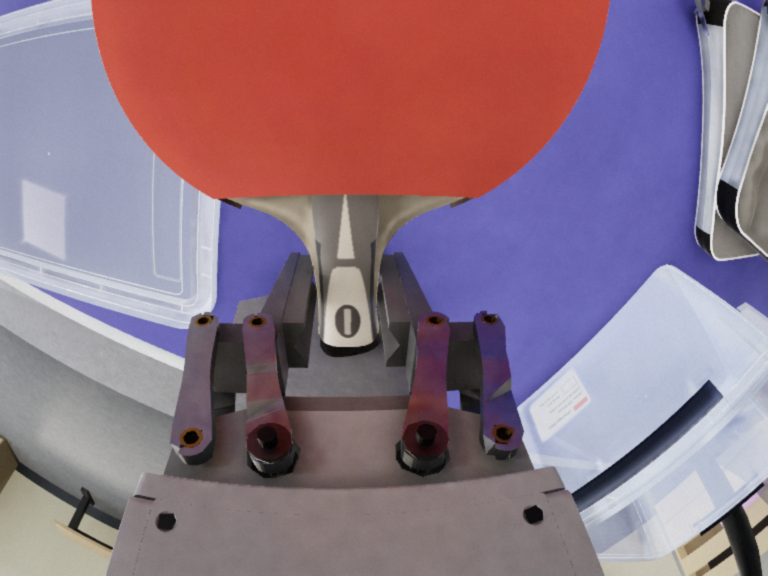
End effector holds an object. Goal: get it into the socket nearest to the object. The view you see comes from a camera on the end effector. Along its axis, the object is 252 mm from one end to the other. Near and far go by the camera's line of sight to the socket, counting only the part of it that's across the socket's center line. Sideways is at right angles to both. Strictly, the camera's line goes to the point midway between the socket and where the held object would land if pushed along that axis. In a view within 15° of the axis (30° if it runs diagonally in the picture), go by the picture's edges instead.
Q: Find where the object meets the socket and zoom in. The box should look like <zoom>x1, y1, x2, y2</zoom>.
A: <zoom>170, 110, 450, 390</zoom>
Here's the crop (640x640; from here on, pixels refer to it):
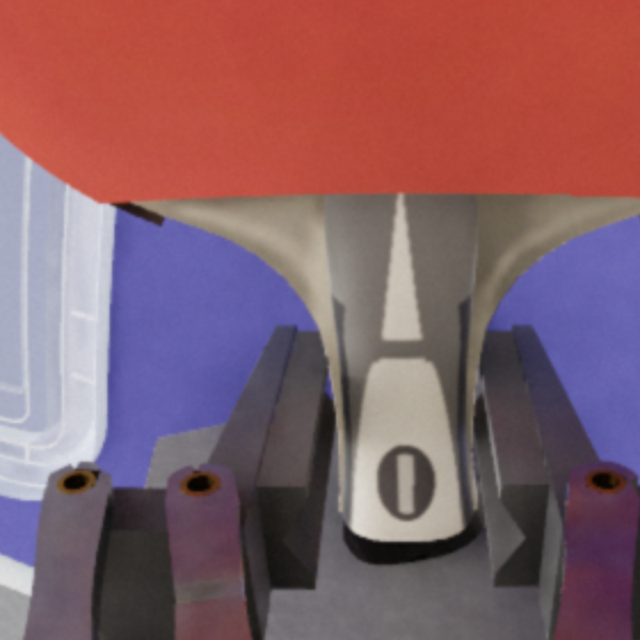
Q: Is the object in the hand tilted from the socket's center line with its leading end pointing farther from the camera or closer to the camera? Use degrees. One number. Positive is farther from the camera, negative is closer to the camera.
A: 12
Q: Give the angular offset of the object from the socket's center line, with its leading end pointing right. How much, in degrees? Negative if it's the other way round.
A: -12
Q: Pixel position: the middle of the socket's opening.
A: [415, 517]
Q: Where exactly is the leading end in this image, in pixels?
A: [407, 502]
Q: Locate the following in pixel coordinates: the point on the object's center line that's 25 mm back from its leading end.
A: [405, 444]
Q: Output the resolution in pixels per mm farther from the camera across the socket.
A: 3.0
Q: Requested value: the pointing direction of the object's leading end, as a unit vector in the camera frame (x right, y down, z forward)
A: [-0.06, 0.62, 0.78]
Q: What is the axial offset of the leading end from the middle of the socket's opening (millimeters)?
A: 6.4
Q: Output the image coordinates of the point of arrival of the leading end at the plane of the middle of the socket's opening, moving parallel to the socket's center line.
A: [414, 517]
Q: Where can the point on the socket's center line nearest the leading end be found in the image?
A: [408, 501]
